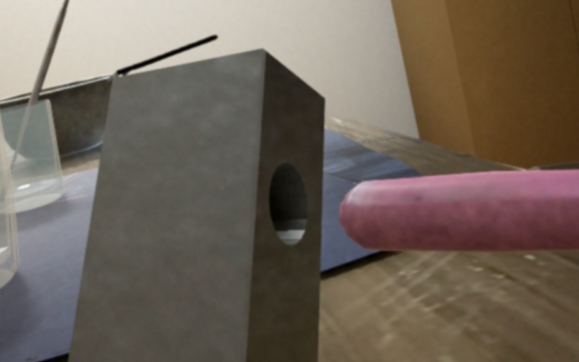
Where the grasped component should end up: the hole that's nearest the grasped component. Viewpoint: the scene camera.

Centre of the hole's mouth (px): (289, 203)
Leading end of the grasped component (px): (344, 215)
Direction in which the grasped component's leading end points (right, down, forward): [-0.86, 0.12, 0.50]
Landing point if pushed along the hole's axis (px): (271, 220)
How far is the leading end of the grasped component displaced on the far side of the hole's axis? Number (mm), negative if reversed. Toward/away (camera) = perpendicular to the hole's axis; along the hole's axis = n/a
-6.6
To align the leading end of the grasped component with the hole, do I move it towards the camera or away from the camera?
Away
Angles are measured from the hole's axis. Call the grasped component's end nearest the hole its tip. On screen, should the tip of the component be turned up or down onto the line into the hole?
down
